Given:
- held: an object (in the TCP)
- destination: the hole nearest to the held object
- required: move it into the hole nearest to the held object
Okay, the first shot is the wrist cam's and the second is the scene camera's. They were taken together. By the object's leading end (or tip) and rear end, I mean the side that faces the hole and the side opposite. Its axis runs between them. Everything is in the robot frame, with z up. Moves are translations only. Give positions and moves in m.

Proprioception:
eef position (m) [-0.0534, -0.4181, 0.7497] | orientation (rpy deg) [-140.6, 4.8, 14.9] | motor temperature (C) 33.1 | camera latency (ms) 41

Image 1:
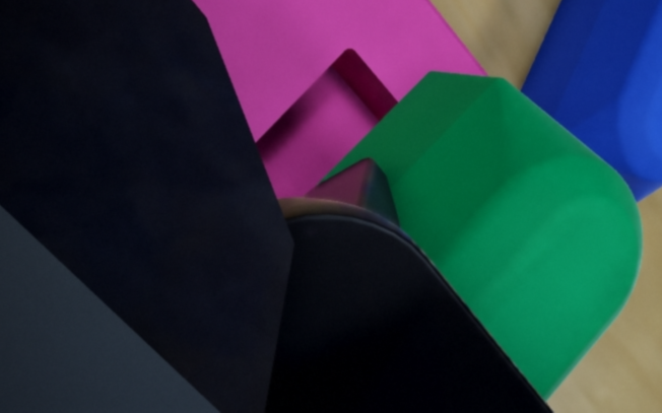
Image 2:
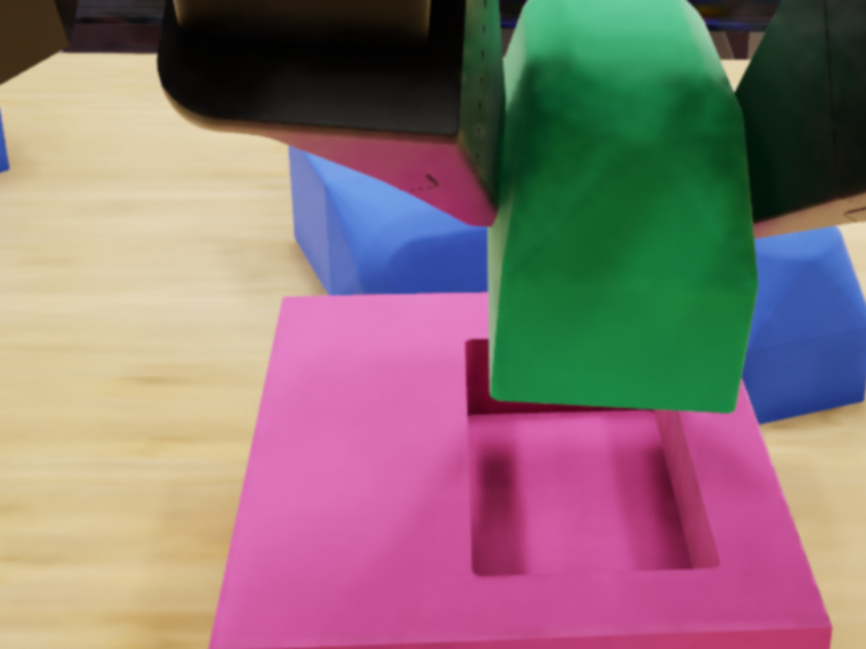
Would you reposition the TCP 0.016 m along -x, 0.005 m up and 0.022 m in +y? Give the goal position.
[-0.0694, -0.3961, 0.7547]
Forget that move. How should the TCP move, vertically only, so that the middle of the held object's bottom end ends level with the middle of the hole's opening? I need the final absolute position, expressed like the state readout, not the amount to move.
[-0.0534, -0.4181, 0.7216]
